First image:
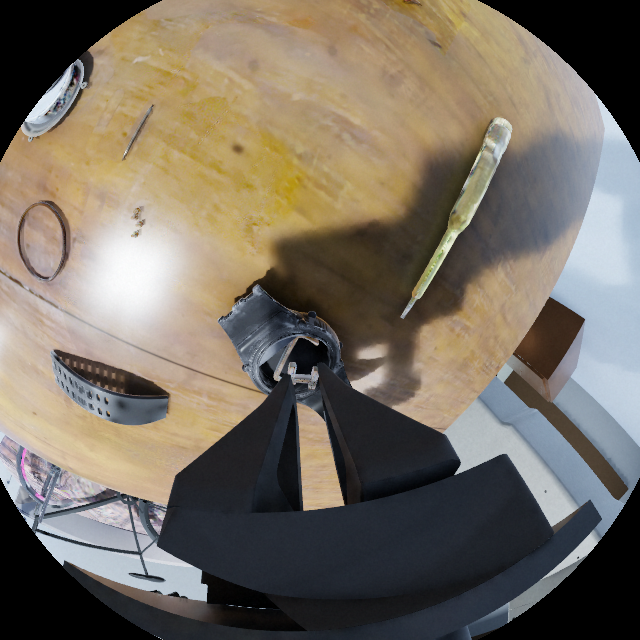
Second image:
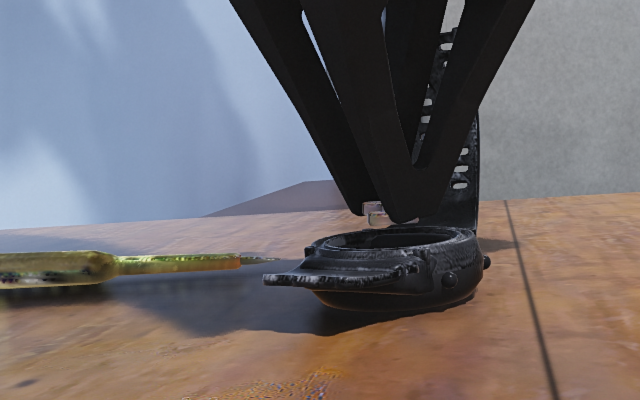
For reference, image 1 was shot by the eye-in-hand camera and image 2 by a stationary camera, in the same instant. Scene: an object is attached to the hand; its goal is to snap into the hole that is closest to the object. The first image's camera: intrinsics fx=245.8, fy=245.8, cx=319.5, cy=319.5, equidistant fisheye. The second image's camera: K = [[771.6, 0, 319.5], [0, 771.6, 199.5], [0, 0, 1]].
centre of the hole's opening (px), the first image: (296, 367)
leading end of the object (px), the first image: (302, 374)
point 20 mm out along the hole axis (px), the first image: (306, 397)
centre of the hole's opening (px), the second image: (391, 237)
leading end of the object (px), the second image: (387, 218)
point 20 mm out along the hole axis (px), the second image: (386, 165)
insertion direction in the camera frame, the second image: [0.08, 0.99, 0.09]
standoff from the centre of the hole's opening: 5.3 mm
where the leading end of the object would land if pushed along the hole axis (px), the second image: (388, 237)
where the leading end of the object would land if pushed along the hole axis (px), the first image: (299, 366)
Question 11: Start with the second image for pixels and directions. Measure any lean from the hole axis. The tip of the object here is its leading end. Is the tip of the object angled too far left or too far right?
Too far left
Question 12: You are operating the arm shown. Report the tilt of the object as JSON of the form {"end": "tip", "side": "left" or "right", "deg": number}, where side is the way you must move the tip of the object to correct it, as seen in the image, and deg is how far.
{"end": "tip", "side": "right", "deg": 4}
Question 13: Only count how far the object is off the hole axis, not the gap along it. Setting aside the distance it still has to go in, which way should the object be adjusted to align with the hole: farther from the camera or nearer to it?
Nearer
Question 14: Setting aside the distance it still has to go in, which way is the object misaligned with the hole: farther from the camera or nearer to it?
Farther
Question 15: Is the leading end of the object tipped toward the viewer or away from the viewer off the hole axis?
away
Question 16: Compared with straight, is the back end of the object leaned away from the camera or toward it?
Toward the camera
